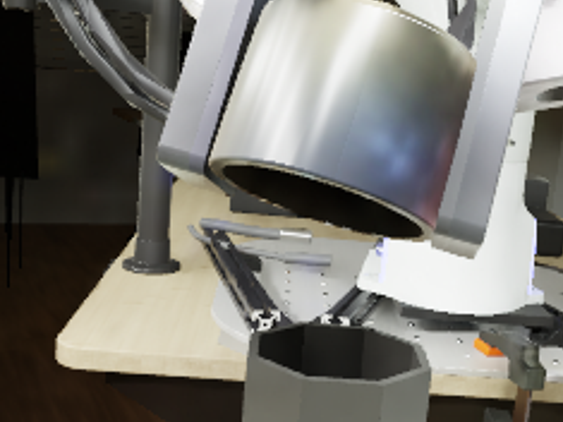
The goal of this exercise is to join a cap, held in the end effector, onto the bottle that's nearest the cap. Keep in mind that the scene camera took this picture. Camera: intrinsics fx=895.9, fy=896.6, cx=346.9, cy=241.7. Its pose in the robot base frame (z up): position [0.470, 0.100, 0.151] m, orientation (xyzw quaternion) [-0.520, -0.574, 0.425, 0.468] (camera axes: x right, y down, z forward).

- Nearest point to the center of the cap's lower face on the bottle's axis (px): [352, 207]
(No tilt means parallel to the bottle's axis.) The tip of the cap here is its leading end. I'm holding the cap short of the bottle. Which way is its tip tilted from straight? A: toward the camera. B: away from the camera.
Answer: A
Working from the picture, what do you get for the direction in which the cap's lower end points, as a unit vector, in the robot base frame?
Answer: [0.33, -0.19, -0.93]
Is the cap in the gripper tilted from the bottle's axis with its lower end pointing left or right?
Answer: Left
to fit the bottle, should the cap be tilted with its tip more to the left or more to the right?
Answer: right
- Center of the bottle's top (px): [338, 350]
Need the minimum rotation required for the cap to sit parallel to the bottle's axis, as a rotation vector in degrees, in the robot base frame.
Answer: [11, 19, 0]
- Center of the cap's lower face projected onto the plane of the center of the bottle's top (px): [308, 350]
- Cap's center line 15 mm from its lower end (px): [351, 106]
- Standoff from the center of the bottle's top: 21.5 mm
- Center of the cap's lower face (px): [321, 205]
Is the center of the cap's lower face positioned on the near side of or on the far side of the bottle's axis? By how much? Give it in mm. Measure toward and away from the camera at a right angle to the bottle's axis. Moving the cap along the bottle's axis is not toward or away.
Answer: 1.2 mm to the near side
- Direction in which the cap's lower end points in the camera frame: [-0.29, 0.95, -0.13]
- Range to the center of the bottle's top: 13.3 cm
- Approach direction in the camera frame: [-0.09, 0.98, 0.20]
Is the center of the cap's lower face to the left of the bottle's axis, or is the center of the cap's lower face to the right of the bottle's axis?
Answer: Left
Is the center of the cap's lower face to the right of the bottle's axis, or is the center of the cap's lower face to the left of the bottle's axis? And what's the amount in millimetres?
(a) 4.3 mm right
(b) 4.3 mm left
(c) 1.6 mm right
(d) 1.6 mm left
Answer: b
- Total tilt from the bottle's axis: 22°
